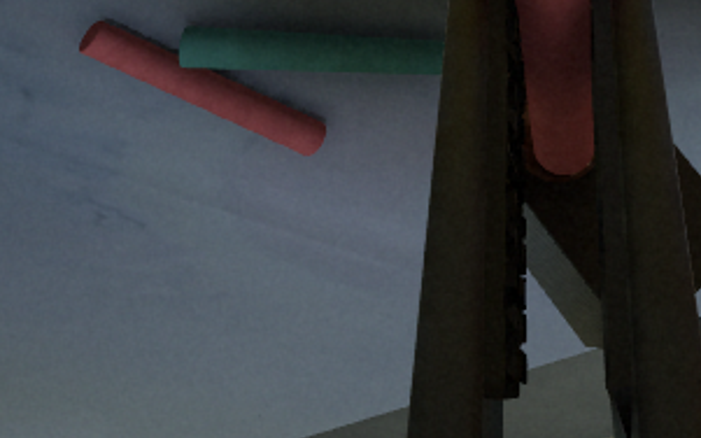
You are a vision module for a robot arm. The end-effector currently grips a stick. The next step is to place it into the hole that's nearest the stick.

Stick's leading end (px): (564, 145)
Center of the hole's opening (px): (558, 133)
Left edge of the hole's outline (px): (516, 131)
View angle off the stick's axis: 22°
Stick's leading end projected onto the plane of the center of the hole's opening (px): (561, 148)
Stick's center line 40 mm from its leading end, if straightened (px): (613, 88)
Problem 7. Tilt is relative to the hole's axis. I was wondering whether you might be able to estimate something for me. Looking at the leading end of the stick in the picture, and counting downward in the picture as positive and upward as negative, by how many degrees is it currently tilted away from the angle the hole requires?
+11°
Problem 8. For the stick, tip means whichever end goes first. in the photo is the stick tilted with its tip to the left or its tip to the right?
right
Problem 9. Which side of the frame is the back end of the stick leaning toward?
Left
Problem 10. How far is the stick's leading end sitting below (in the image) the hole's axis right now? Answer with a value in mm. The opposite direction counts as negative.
2.7
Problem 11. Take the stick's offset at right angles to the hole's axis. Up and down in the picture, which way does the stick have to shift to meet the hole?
Up
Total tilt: 16°
